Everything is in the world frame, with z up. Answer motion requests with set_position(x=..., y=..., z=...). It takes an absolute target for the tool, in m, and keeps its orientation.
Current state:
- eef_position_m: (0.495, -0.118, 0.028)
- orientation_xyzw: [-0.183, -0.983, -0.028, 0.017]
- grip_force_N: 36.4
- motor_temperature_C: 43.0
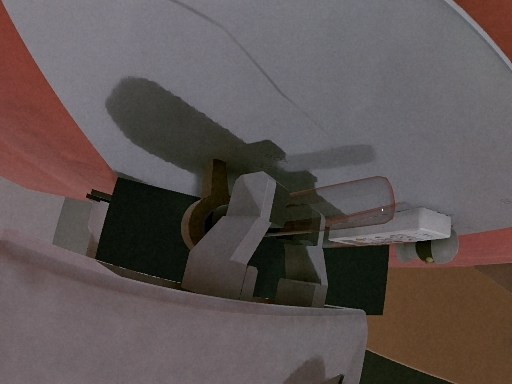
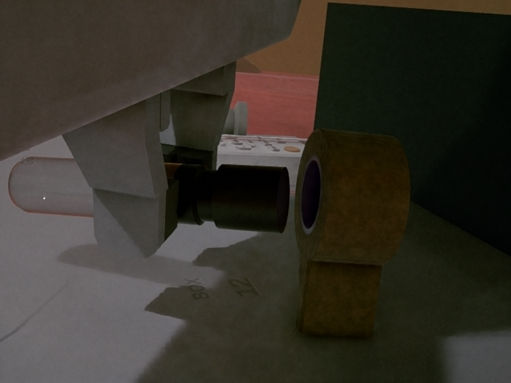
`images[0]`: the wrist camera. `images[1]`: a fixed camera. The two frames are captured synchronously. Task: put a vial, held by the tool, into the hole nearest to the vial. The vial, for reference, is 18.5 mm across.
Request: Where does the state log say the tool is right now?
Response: (0.495, -0.118, 0.028)
